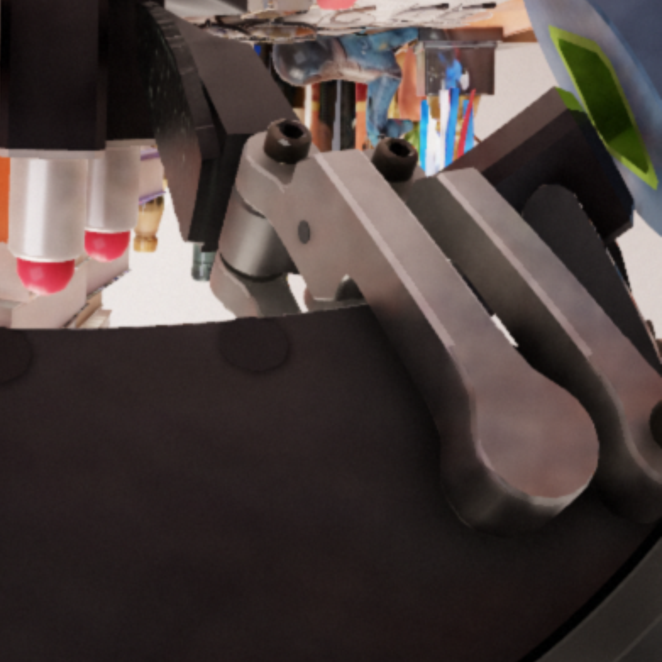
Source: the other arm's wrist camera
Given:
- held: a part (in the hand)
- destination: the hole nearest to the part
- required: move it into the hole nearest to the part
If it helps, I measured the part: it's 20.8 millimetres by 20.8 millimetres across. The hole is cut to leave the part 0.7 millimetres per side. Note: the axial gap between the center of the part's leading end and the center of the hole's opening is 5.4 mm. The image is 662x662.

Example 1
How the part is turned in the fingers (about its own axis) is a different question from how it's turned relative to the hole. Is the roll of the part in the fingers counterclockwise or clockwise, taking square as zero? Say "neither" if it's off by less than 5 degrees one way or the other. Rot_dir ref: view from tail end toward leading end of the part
counterclockwise

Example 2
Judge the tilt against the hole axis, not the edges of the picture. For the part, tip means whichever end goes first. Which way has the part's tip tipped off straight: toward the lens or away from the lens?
Toward the lens, by 12°.

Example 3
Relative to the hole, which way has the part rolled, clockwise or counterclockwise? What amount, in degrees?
counterclockwise, 8 degrees

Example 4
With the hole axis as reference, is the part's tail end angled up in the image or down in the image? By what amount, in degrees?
down, 1 degree

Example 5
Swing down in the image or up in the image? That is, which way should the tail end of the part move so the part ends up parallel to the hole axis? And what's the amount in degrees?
up, 1 degree

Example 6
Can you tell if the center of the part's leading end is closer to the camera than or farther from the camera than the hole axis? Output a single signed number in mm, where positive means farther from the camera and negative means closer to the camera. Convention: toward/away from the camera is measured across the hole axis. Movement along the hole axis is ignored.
-8.8
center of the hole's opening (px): (602, 102)
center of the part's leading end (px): (603, 144)
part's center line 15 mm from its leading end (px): (525, 201)
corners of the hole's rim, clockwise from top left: (553, 35), (602, 55), (653, 179), (601, 140)
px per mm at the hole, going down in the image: 6.0
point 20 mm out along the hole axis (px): (506, 171)
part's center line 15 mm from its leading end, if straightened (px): (523, 200)
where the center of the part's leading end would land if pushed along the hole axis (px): (630, 124)
